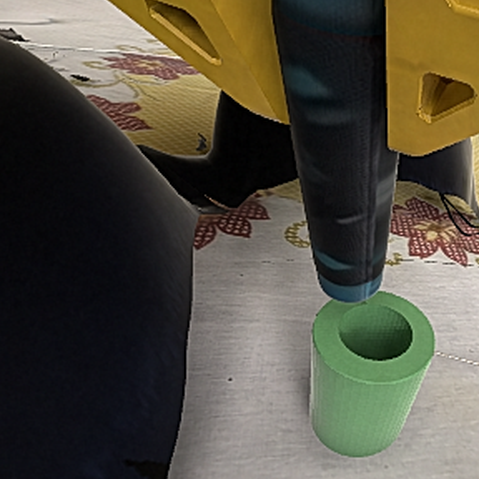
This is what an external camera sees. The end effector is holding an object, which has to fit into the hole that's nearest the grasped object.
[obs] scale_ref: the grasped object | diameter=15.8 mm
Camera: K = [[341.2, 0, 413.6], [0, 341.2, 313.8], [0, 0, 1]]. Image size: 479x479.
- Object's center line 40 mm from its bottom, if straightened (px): (375, 78)
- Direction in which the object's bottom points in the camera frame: [-0.14, 0.52, 0.84]
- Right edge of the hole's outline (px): (413, 336)
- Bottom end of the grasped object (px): (350, 277)
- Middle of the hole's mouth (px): (376, 330)
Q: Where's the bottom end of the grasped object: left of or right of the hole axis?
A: Left
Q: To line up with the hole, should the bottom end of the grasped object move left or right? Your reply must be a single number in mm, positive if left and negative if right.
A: -8
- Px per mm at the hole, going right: 4.1
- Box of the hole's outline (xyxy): [338, 304, 412, 360]
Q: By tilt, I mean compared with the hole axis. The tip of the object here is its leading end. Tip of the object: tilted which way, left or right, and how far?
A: 4.1° to the right
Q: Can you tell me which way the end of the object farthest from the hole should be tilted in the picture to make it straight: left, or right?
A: Right
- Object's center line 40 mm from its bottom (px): (346, 97)
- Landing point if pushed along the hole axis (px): (347, 305)
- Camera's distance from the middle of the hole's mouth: 8.4 cm
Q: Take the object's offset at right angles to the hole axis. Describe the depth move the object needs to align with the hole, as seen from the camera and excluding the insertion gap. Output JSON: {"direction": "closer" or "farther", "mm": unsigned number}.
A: {"direction": "closer", "mm": 7}
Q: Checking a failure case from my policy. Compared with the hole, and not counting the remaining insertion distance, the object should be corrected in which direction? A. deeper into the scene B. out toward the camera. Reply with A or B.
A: B
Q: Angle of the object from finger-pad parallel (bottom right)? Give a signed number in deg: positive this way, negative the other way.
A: -0.1
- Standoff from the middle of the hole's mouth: 9 mm
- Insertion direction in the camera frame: [-0.22, 0.69, 0.69]
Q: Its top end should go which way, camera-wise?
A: Away from the camera.
